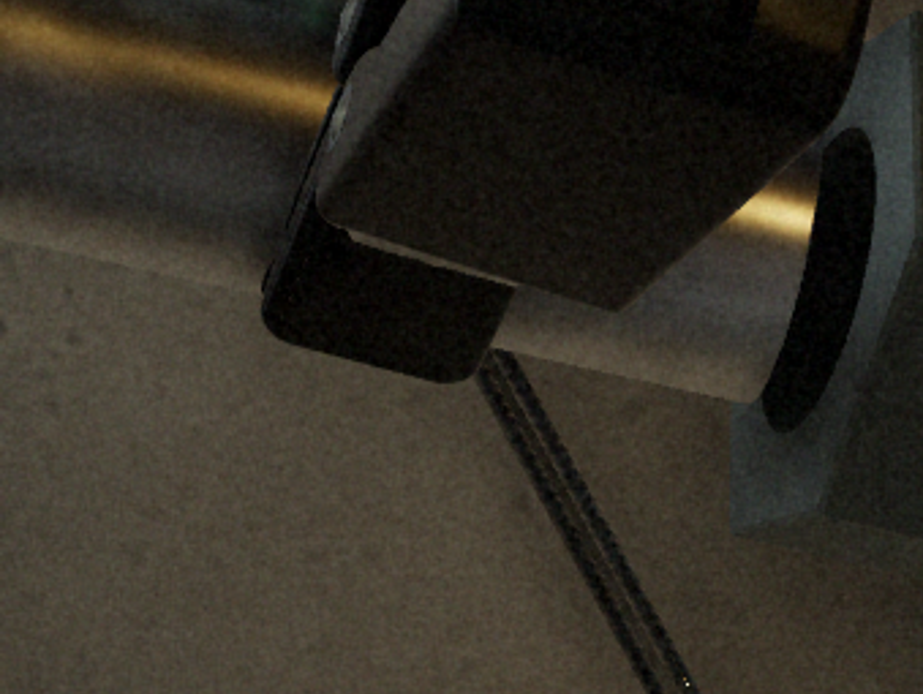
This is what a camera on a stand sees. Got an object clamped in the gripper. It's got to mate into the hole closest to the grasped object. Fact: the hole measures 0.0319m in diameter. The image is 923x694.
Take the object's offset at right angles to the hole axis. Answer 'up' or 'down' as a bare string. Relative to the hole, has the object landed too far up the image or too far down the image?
up

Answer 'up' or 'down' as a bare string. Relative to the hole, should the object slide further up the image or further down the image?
down

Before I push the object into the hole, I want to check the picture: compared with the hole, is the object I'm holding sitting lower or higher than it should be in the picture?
higher

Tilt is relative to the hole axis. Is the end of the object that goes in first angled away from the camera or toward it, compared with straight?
toward

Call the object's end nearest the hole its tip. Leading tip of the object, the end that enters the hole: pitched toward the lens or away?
Toward the lens

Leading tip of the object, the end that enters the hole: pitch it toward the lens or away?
Away
